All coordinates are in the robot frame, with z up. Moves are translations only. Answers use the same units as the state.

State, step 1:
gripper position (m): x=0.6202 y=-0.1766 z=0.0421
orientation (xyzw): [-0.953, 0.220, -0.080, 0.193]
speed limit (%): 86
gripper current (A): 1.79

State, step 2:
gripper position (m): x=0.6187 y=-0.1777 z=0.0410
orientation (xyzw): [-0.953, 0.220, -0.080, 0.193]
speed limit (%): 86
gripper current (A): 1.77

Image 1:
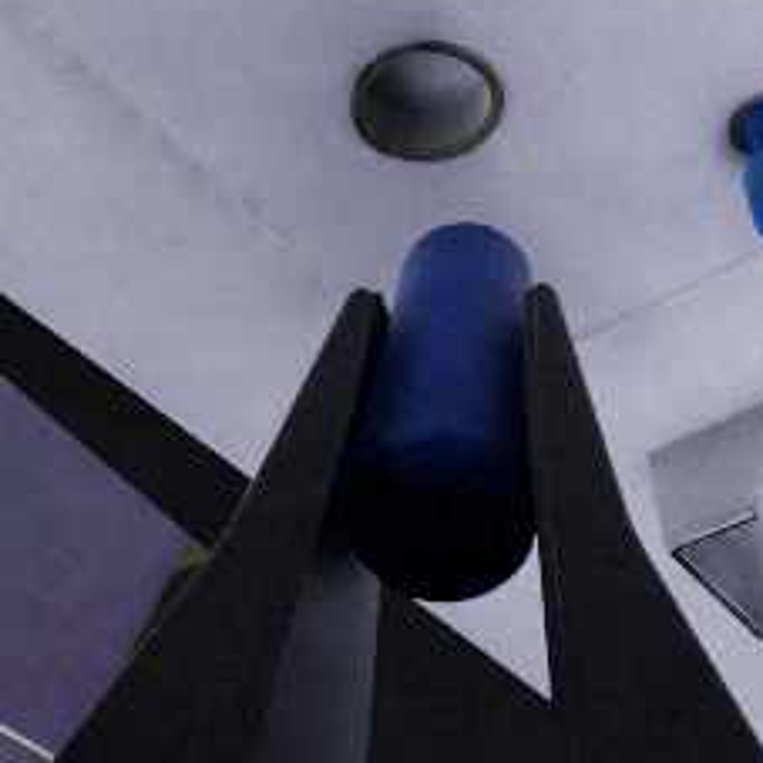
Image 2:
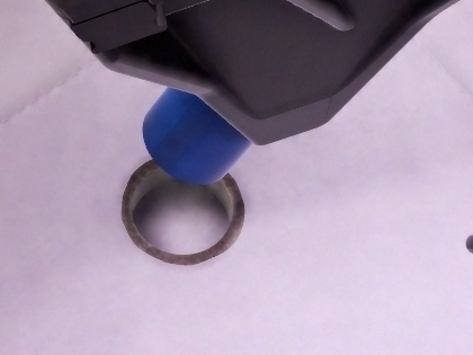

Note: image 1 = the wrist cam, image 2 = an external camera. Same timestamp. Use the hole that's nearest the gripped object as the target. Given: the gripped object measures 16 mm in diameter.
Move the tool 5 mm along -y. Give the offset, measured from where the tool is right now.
x=0.0000 y=-0.0050 z=0.0000
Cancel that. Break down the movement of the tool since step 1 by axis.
x=-0.0015 y=-0.0011 z=-0.0011
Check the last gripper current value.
1.77 A
